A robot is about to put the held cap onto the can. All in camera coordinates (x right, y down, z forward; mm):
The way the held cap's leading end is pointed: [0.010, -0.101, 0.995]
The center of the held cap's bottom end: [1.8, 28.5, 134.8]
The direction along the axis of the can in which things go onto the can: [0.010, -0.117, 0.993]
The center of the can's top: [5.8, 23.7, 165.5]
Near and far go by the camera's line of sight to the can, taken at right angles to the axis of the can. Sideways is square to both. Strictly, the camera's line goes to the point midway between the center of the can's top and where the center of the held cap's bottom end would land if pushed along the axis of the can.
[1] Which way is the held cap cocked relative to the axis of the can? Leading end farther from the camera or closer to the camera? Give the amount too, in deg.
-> Farther, 0.9°
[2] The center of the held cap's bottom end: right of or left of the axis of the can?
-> Left
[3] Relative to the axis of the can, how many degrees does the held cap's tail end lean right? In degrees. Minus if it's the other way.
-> 0.0
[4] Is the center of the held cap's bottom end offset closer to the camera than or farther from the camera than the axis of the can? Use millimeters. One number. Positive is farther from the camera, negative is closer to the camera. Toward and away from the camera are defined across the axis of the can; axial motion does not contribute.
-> 1.0
